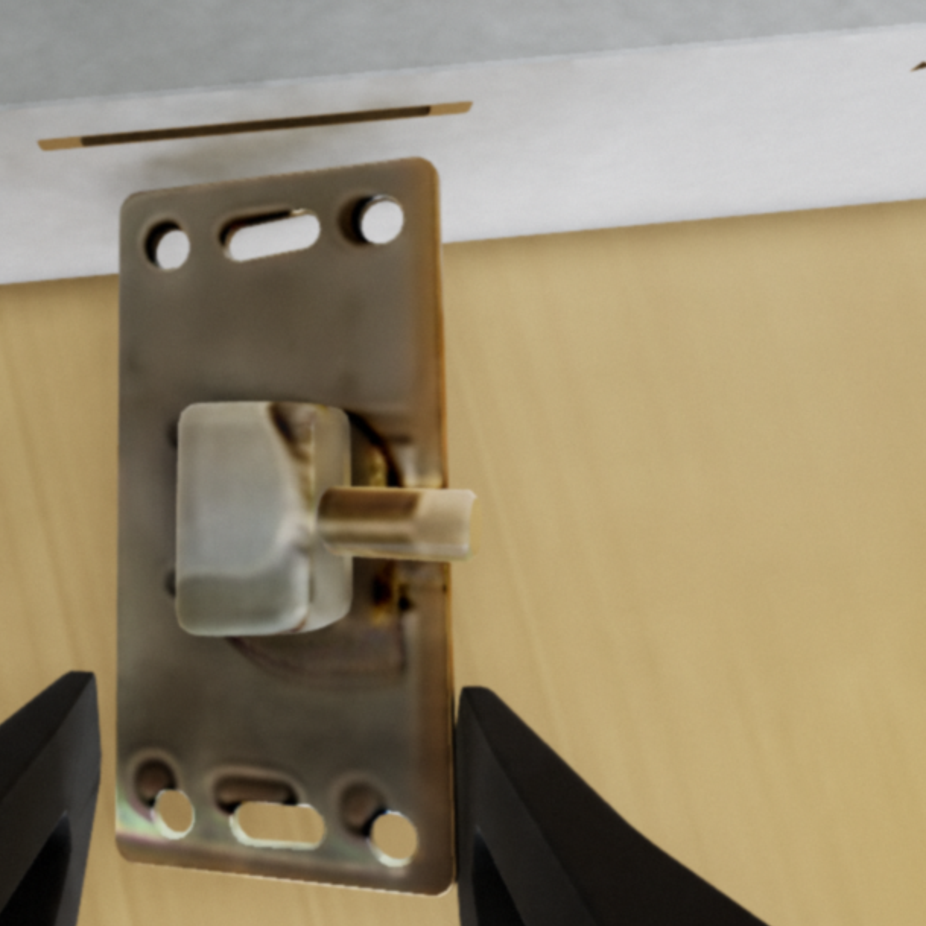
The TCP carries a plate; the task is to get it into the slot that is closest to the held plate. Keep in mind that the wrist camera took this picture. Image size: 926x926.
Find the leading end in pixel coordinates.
(268, 173)
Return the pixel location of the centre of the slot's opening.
(256, 126)
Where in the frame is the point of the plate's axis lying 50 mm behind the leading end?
(274, 620)
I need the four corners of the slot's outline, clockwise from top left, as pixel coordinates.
(78, 137), (432, 105), (428, 115), (82, 146)
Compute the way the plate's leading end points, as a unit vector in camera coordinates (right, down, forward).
[-0.01, -1.00, 0.09]
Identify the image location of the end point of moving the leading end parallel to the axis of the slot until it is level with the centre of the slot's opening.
(263, 125)
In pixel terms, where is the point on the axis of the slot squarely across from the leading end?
(260, 174)
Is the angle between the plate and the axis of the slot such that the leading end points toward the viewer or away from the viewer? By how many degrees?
toward, 1.3 degrees
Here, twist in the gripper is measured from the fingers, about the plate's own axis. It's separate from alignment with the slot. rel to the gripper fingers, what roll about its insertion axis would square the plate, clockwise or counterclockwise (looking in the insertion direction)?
clockwise
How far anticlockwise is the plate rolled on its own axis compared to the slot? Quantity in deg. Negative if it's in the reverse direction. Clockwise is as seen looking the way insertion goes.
23.0
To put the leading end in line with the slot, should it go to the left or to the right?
left
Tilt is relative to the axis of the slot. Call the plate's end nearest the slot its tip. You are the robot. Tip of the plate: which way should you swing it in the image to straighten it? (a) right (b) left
b
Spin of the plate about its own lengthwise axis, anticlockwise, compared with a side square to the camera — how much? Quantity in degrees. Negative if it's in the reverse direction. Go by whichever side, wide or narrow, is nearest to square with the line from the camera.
23.2
